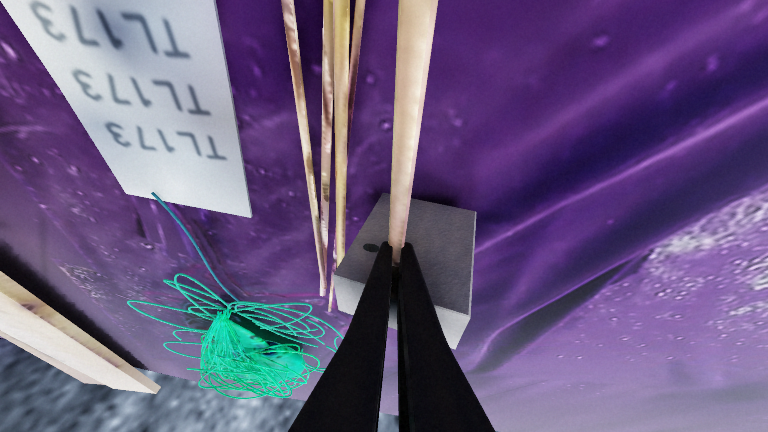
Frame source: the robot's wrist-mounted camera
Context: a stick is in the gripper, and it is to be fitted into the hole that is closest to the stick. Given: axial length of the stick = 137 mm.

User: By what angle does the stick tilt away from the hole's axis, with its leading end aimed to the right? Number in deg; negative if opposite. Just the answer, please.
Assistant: +1
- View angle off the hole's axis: 43 degrees
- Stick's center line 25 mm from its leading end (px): (397, 229)
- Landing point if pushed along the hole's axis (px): (394, 264)
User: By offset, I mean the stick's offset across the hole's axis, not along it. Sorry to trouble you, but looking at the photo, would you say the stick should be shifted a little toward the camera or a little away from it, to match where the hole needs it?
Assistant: away
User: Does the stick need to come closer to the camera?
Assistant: No.
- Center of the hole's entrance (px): (371, 247)
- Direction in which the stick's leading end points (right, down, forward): [0.01, 0.52, 0.85]
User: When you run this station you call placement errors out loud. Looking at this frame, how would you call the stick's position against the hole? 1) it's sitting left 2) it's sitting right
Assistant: 2
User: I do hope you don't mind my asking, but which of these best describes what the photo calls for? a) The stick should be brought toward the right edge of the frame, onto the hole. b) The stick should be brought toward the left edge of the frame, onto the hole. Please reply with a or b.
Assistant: b
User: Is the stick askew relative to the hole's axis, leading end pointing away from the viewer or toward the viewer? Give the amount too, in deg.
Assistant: 19 degrees away
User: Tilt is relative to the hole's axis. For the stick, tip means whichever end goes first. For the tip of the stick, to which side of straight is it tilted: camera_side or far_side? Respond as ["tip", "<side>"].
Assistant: ["tip", "far_side"]
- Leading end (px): (394, 262)
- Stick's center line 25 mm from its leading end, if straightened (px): (398, 207)
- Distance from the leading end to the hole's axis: 11.8 mm
